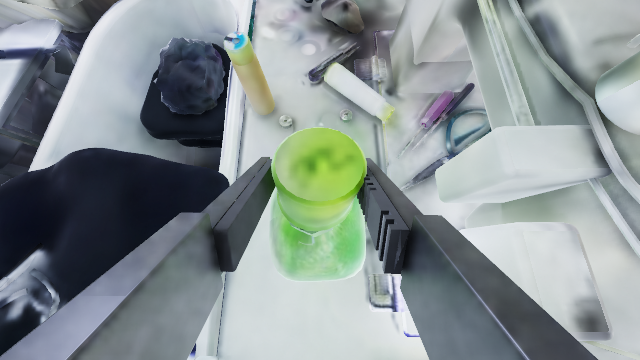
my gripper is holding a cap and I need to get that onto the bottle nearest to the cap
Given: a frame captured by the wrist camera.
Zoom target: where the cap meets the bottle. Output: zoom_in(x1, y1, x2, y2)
zoom_in(260, 140, 380, 260)
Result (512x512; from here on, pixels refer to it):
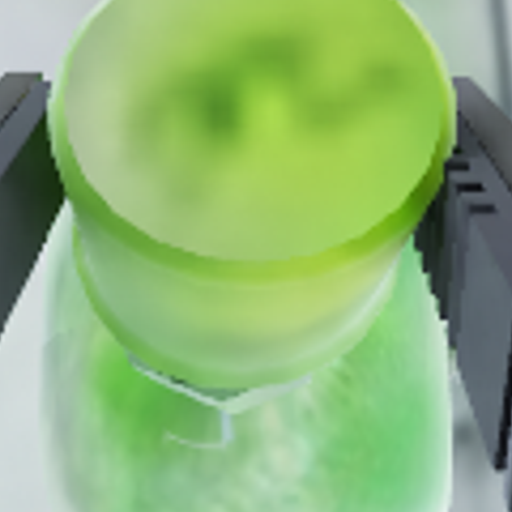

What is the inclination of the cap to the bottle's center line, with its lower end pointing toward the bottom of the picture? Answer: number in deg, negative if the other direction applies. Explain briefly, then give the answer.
Lower end at (237, 231)
30 mm back along its center line: (233, 90)
If it were straight, that would be at (222, 147)
The difference has a component of 59.0 px toward the top of the picture
At about 11.14 px/mm, that's 59.0 / 11.14 = 5.3 mm
Its upper end leans asin(5.3 / 30) = 10° that way, so its lower end points toward the bottom of the picture
Answer: 10

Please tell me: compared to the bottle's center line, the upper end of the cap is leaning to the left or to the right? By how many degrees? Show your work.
Lower end at (237, 231)
30 mm back along its center line: (233, 90)
If it were straight, that would be at (222, 147)
The difference has a component of 10.0 px to the right
At about 11.85 px/mm, that's 10.0 / 11.85 = 0.8 mm
Its upper end leans asin(0.8 / 30) = 2° that way, so its lower end points to the left
Answer: right, 2°

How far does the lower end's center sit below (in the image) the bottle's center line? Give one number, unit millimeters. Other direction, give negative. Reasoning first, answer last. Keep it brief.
Lower end at (237, 231), bottle at (223, 270)
Gap along the axis ≈ 8.0 mm
Pushed straight on, it lands at (240, 246)
Its miss has a component of 24.6 px toward the top of the picture
Scale that way ≈ 8.07 px/mm
Offset = 24.6 / 8.07 = 3.0 mm
Answer: -3.0
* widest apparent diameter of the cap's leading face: 324 px
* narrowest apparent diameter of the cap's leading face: 297 px
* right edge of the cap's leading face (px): (401, 231)
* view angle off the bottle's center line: 11°
